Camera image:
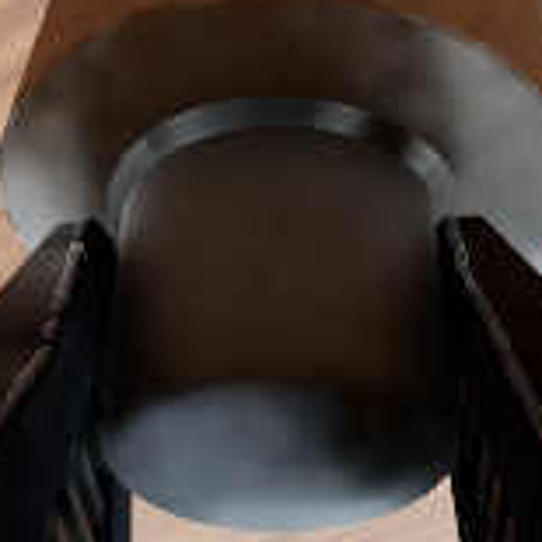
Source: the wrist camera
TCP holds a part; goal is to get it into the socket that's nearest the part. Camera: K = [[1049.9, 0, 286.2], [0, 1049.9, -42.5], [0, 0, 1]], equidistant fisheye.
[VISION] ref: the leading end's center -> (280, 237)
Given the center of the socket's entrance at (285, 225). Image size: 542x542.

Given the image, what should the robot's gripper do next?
Tilt the part's back end 3° left, pivoting on its leading end. Then push it straight in.
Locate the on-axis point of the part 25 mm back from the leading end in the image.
(280, 456)
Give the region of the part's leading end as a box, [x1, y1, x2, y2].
[121, 126, 439, 326]
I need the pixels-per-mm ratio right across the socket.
9.8
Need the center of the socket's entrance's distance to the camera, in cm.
10.9 cm
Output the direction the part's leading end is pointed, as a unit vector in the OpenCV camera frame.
[0.00, -0.58, 0.81]
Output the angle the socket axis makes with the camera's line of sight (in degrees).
51°
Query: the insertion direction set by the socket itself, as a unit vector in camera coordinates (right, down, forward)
[0.05, -0.59, 0.81]
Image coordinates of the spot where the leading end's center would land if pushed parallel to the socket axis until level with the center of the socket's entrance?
(281, 223)
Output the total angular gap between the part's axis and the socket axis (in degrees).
3°
